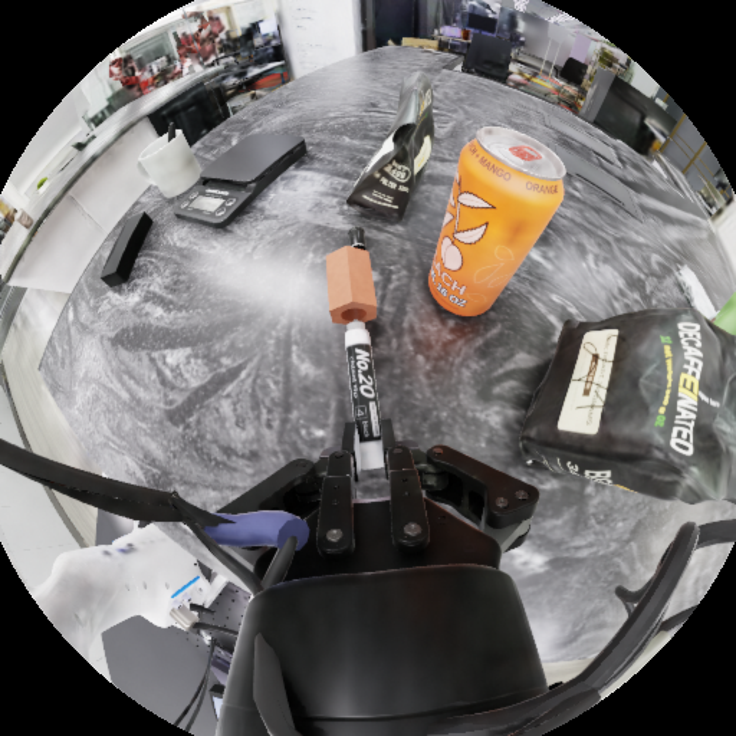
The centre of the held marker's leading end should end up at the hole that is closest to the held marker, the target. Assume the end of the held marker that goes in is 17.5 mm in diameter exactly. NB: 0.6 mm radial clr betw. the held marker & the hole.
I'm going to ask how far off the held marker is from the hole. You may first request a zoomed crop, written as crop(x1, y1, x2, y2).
crop(290, 280, 440, 430)
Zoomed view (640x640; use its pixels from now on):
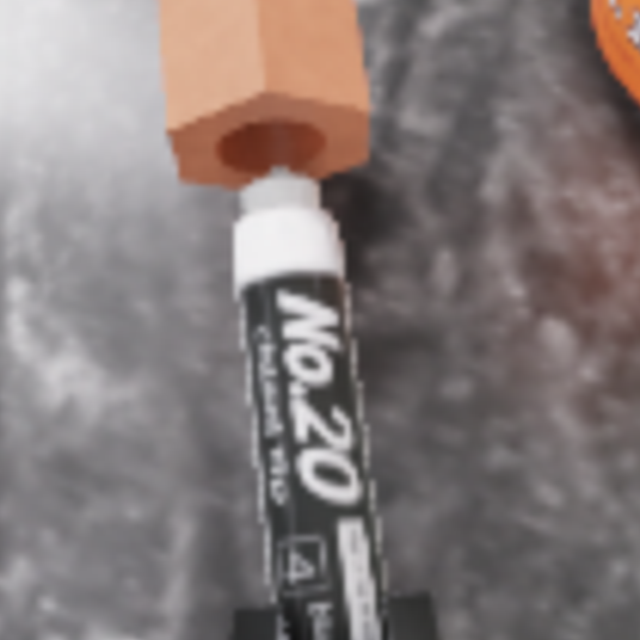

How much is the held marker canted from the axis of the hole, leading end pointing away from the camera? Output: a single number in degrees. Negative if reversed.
-4

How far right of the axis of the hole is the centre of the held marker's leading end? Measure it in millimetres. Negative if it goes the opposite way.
0.7

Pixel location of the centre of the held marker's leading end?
[277, 167]

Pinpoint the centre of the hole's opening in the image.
[270, 147]

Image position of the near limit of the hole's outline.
[267, 120]

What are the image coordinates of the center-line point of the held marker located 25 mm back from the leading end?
[294, 310]

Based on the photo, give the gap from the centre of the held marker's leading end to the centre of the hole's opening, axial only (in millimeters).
3.5

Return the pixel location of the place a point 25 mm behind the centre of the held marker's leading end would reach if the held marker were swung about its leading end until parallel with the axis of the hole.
[292, 307]

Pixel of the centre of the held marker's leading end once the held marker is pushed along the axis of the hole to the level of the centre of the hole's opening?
[275, 148]
